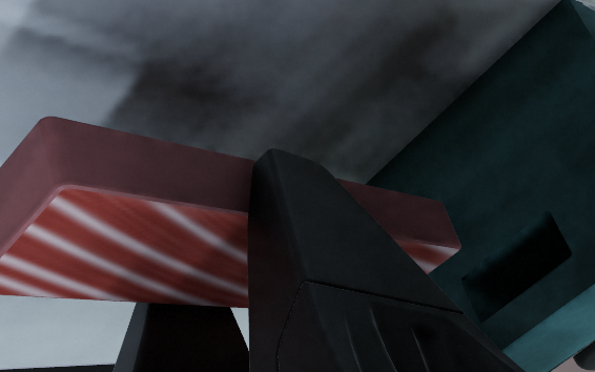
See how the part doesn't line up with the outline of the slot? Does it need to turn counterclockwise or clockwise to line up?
counterclockwise
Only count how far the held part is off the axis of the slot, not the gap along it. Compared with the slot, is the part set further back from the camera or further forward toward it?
Further back
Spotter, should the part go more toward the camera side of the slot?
Yes
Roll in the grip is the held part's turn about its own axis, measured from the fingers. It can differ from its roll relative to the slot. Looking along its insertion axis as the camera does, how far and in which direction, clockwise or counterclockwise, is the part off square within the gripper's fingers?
It's 3° clockwise off square in the fingers.
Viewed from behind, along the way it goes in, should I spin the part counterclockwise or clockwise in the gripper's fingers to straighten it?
counterclockwise
